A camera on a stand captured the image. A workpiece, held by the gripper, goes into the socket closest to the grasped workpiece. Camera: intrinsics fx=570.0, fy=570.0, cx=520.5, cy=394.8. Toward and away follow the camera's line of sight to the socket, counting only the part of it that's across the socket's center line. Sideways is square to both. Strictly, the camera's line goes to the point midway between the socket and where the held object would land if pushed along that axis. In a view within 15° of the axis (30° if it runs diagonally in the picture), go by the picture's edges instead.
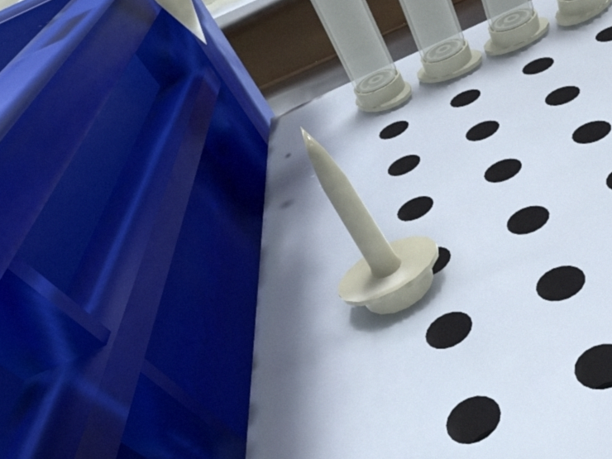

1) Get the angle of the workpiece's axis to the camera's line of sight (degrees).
66
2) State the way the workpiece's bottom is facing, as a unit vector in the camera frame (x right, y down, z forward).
[0.18, 0.43, 0.89]
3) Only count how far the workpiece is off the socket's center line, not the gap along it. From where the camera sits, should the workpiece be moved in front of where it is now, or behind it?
in front
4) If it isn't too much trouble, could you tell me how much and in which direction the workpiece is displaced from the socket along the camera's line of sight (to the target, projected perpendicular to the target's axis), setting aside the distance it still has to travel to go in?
9.9 mm away from the camera
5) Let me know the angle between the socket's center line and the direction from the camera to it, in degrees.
41
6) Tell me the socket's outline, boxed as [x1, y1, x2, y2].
[446, 395, 500, 444]
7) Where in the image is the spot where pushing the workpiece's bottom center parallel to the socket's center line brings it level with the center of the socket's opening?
[439, 393]
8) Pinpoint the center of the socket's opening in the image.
[473, 419]
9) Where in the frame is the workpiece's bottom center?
[206, 44]
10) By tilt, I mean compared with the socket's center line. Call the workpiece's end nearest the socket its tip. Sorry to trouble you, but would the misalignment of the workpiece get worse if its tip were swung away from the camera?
Yes
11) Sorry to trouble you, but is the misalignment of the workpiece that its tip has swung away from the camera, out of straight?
Yes
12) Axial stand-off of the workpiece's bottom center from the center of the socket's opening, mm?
61.8 mm
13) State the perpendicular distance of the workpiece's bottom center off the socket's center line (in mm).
10.2
